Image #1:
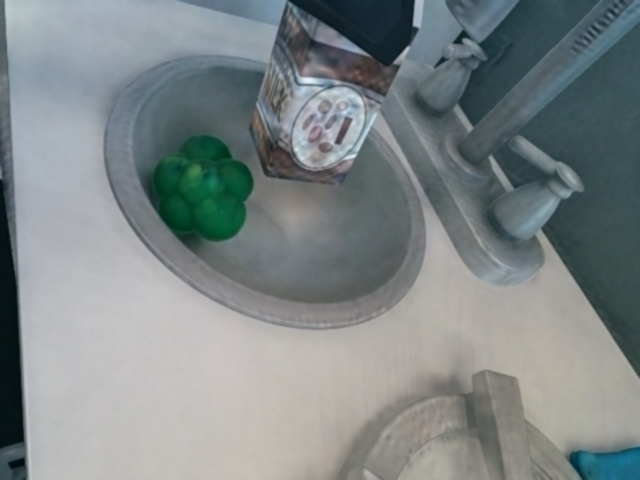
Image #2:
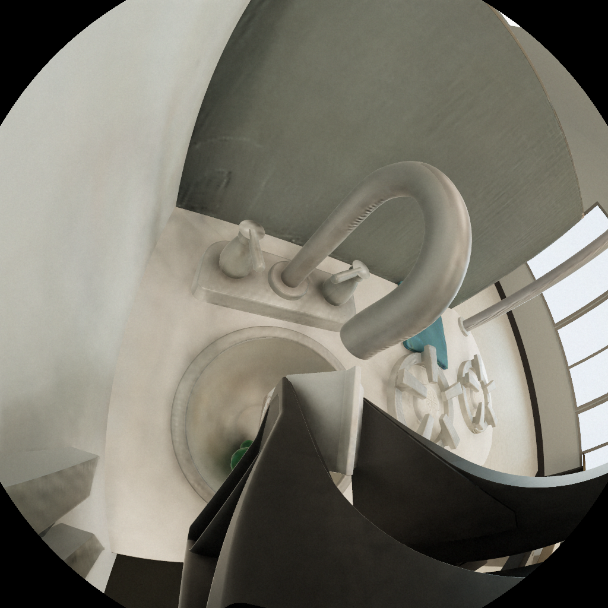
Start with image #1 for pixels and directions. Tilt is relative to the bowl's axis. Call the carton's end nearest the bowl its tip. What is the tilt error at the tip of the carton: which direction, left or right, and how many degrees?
Right, 9°

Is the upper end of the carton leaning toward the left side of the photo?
Yes

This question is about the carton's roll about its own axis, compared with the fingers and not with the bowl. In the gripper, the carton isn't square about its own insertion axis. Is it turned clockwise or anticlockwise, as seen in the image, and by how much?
anticlockwise, 3°

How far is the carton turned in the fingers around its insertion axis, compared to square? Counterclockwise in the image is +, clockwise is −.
3°

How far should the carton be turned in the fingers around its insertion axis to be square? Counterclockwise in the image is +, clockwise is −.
-3°

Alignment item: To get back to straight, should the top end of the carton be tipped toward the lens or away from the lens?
The top end should be tipped 9° toward the lens.

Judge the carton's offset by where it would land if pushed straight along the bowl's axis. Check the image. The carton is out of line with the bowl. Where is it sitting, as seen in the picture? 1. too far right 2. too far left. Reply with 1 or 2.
2

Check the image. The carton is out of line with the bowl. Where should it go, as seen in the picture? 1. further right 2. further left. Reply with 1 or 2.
1

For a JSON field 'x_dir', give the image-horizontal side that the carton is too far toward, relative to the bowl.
left
